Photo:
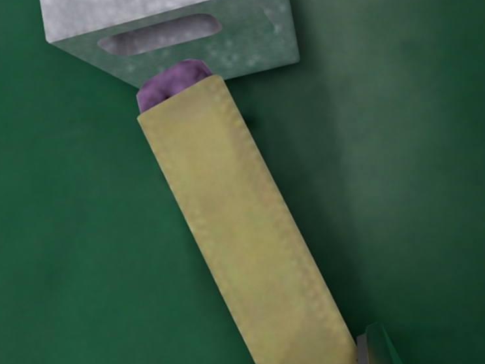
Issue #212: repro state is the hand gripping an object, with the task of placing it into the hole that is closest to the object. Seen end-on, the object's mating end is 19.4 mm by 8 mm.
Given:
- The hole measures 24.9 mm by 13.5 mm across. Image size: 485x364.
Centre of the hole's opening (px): (160,36)
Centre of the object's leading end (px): (167,72)
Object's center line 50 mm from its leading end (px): (274,290)
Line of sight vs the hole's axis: 70°
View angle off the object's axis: 72°
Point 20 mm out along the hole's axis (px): (176,131)
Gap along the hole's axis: 7.3 mm
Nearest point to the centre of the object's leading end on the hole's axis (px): (166,70)
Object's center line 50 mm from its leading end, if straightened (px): (207,312)
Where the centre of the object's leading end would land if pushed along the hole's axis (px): (161,38)

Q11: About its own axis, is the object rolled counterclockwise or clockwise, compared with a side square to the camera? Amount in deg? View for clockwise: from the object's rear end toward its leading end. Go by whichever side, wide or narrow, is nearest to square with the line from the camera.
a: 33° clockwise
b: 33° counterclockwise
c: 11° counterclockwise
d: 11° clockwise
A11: c

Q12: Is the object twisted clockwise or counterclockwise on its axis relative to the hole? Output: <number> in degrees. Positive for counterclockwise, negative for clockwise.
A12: -2

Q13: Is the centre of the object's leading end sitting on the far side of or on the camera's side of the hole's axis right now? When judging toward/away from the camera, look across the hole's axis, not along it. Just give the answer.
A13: Far side

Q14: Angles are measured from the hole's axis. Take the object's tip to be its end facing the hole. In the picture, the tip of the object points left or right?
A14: left

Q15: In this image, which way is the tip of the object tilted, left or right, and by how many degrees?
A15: Left, 16 degrees
